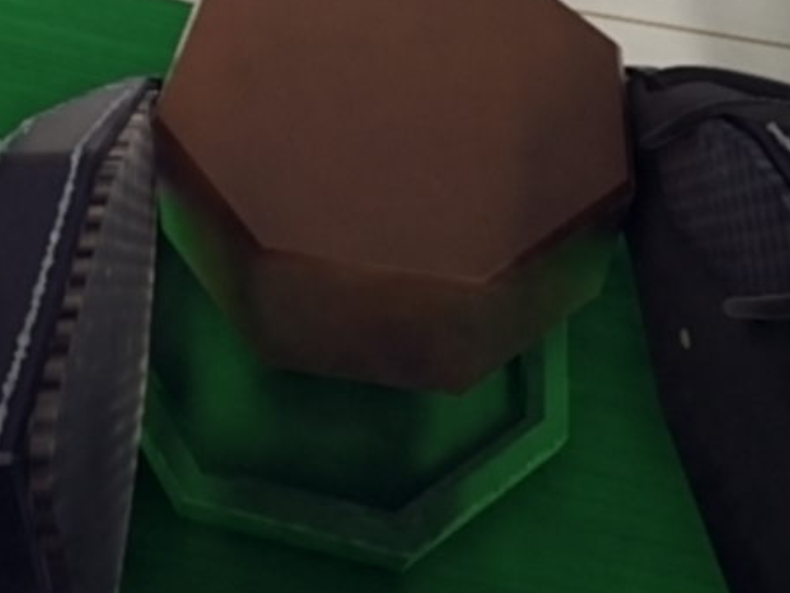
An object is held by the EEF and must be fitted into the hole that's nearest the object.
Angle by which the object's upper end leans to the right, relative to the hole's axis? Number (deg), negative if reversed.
-10
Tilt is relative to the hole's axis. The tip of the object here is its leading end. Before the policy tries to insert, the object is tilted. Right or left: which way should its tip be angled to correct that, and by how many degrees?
Left, 10 degrees
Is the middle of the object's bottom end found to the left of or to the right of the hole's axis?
right
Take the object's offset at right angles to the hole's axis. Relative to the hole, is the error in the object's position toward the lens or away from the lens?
Away from the lens
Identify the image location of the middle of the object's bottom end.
(386, 194)
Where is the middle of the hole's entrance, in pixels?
(340, 281)
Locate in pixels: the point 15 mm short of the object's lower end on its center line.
(395, 98)
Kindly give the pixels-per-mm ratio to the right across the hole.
8.8
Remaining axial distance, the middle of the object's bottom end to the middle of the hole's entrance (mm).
14.2 mm
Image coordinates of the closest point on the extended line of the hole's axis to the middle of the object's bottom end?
(368, 210)
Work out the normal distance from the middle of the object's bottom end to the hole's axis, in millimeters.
3.1 mm
